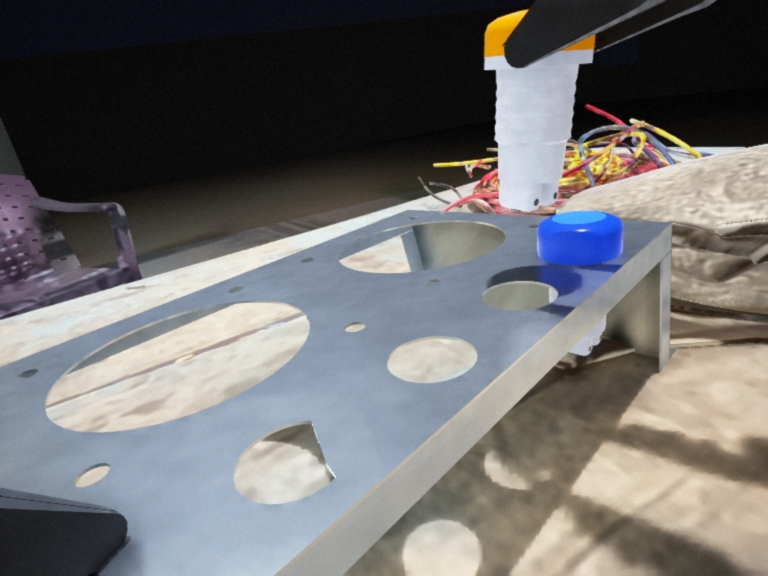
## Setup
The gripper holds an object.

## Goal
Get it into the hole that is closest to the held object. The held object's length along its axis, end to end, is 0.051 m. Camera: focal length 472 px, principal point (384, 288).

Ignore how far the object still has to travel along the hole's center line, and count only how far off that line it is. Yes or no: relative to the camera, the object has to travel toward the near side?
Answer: Yes
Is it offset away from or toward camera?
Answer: Away
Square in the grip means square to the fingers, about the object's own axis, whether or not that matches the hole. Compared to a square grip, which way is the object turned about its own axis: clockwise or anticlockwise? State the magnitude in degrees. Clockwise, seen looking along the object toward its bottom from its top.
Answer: 11° clockwise
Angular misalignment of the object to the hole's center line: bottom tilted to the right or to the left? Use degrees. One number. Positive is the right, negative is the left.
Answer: -6
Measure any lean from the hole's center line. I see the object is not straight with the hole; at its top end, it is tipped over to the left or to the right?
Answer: It is tipped to the right.
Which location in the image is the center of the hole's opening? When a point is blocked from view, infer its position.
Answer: (518, 294)
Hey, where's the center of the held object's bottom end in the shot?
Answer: (527, 206)
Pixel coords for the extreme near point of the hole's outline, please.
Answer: (519, 310)
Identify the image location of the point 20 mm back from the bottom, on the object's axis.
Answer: (532, 136)
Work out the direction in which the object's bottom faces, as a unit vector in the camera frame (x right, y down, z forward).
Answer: [0.06, 0.91, 0.41]
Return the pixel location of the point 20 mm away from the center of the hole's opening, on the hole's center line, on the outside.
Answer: (515, 228)
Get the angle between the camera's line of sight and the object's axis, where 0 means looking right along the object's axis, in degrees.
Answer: 75
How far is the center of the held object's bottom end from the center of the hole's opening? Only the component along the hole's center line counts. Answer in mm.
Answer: 23.0 mm
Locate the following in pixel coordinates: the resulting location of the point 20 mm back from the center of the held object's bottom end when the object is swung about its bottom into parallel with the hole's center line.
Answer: (524, 136)
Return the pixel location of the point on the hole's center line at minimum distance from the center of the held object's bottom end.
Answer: (514, 218)
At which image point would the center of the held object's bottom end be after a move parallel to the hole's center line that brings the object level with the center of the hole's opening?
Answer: (530, 278)
